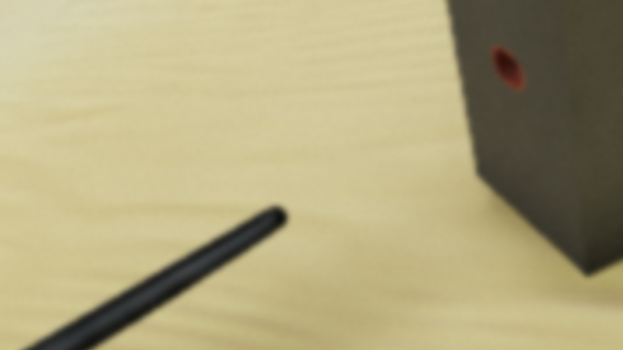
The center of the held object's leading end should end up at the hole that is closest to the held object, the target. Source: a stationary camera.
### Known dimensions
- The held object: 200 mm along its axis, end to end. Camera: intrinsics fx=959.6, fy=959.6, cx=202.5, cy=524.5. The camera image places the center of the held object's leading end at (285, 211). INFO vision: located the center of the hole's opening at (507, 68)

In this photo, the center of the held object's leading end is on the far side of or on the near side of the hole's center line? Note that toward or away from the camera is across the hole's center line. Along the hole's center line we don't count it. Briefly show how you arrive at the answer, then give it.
Leading end at (285, 211), hole at (507, 68)
Gap along the axis ≈ 34.5 mm
Pushed straight in, it lands at (525, 85)
Its miss has a component of 10.5 px to the near side
Scale that way ≈ 3.09 px/mm
Offset = 10.5 / 3.09 = 3.4 mm
So: Near side

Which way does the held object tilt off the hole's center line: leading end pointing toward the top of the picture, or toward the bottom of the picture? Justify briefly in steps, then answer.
Leading end at (285, 211)
30 mm back along its center line: (92, 327)
If it were straight, that would be at (85, 316)
The difference has a component of 12.5 px toward the bottom of the picture
At about 7.62 px/mm, that's 12.5 / 7.62 = 1.6 mm
Its rear end leans asin(1.6 / 30) = 3° that way, so its leading end points toward the top of the picture
So: Up
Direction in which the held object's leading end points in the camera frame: [0.87, -0.49, -0.11]
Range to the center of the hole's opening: 14.6 cm
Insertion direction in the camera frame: [0.89, -0.45, -0.08]
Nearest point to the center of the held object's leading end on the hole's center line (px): (273, 192)
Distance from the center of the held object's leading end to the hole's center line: 4.5 mm
